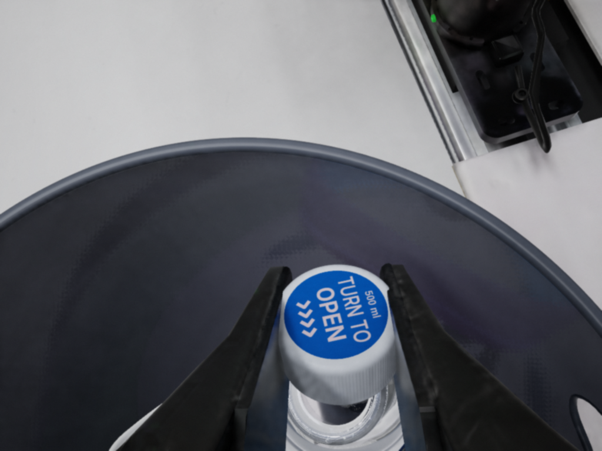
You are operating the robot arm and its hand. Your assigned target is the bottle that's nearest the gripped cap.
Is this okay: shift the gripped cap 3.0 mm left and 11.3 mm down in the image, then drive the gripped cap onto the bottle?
No. Swing the gripped cap's tail end 27° down in the image, pivoting on its leading end. Then make that move, and guide it straight on.
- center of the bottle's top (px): [330, 391]
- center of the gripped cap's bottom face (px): [339, 347]
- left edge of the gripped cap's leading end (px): [280, 347]
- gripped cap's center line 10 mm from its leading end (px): [337, 326]
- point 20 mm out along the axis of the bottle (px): [326, 394]
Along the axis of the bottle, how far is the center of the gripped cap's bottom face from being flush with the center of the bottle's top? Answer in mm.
Unclear when looking along the axis: about 0 to 14 mm. A side view would settle it.
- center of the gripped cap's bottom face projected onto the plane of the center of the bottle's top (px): [341, 348]
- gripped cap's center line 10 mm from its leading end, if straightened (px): [338, 345]
